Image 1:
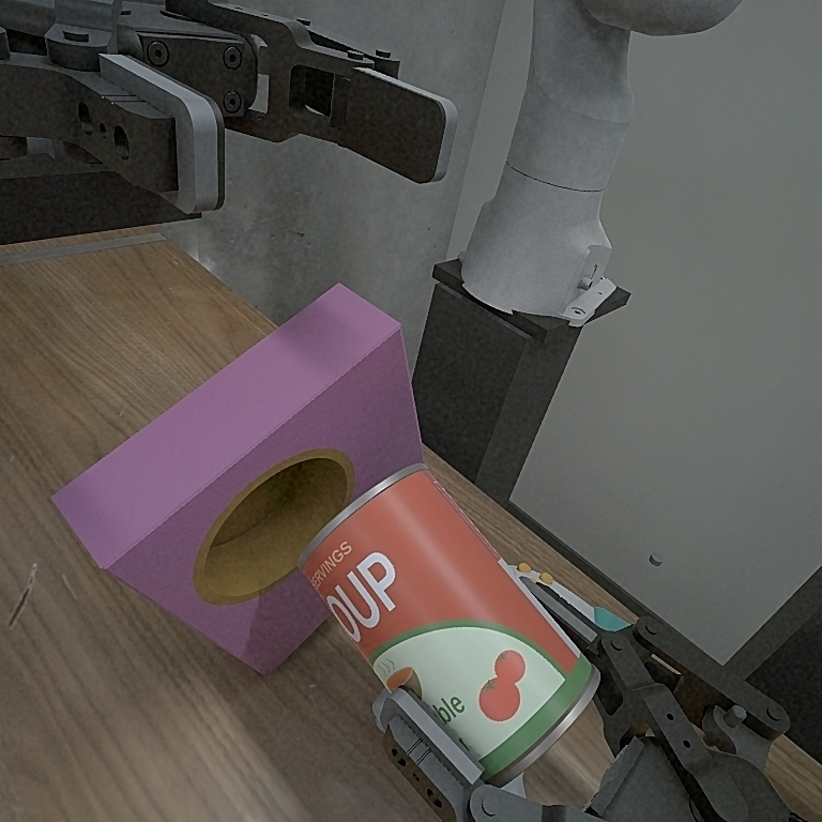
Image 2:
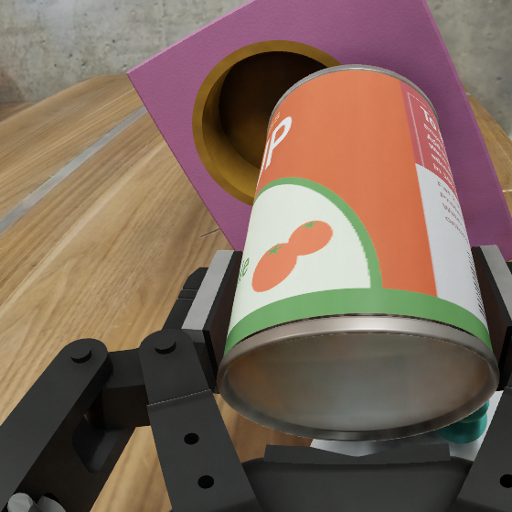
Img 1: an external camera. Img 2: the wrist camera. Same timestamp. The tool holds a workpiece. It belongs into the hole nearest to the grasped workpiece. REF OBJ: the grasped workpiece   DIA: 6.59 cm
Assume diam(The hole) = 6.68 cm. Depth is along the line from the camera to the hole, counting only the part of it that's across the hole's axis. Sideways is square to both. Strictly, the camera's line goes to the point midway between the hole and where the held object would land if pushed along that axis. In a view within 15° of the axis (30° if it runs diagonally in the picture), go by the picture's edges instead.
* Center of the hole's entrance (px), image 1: (282, 528)
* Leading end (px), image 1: (363, 515)
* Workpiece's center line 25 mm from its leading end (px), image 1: (401, 564)
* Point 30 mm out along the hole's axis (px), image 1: (331, 579)
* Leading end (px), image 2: (353, 141)
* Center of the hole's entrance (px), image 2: (280, 131)
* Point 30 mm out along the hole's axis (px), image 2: (268, 159)
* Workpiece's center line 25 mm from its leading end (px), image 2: (355, 185)
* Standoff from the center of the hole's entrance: 14.4 mm
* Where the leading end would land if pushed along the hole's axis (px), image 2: (353, 129)
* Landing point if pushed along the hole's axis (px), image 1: (340, 494)

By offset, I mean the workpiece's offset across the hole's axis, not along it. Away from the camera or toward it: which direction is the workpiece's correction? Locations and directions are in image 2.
Away from the camera.

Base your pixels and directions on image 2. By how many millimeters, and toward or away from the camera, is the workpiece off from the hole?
6.9 mm toward the camera.

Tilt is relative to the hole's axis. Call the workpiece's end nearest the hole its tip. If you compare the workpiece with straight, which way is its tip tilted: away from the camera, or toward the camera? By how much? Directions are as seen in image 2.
Toward the camera, 16 degrees

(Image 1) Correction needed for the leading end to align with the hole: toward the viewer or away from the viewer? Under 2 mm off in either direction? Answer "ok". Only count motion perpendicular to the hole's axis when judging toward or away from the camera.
Toward
